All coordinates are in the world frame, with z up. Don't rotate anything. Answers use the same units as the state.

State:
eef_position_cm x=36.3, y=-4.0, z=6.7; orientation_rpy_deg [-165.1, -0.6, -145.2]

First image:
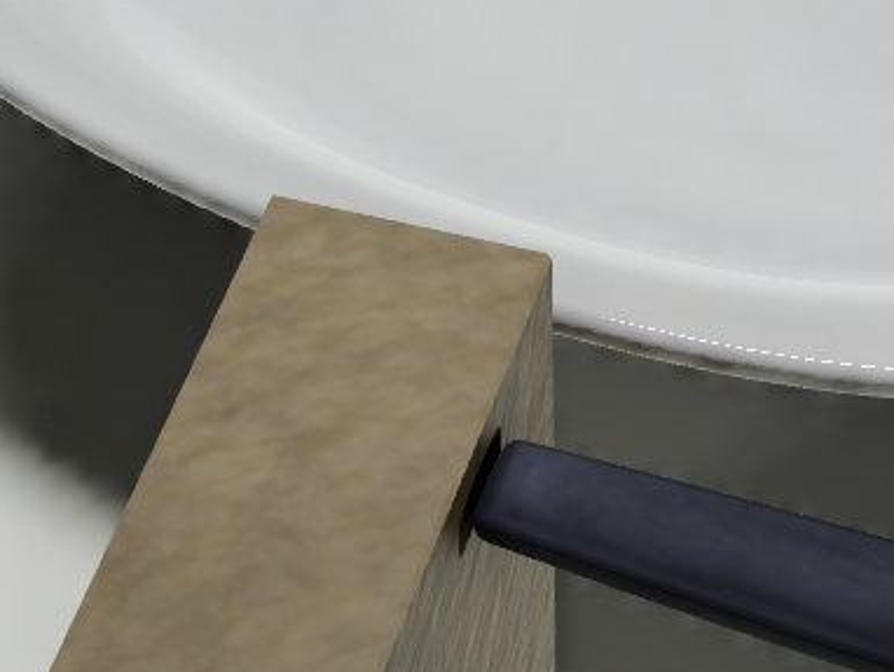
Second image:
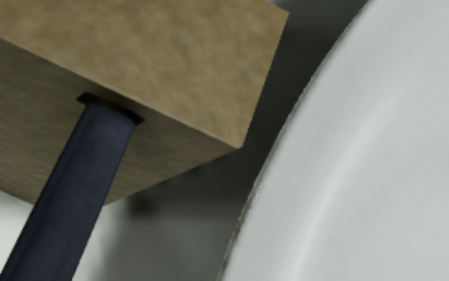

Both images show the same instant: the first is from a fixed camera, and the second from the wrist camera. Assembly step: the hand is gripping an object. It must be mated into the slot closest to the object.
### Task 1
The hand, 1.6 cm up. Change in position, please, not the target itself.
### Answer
x=0.0, y=0.0, z=1.6
